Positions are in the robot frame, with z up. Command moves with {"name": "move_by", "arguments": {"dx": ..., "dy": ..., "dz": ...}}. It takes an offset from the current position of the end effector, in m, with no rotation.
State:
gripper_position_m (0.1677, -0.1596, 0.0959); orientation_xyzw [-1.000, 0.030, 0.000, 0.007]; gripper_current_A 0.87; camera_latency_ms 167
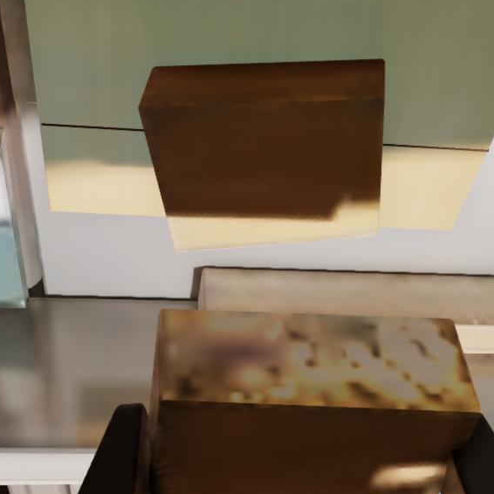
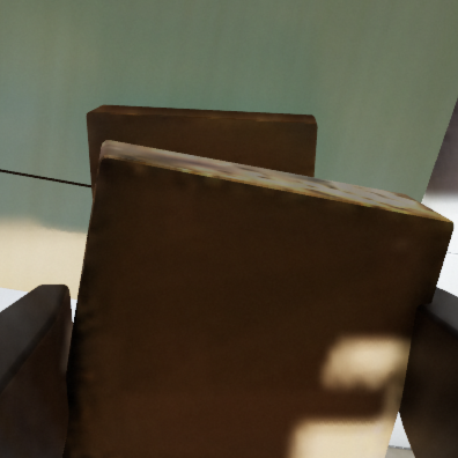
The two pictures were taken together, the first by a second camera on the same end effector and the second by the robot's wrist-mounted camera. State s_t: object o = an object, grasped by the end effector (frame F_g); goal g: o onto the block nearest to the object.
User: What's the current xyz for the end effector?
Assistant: (0.1677, -0.1596, 0.0959)

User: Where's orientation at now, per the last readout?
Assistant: [-1.000, 0.030, 0.000, 0.007]

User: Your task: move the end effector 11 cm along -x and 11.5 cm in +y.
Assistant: {"name": "move_by", "arguments": {"dx": -0.1100, "dy": 0.1150, "dz": 0.0000}}
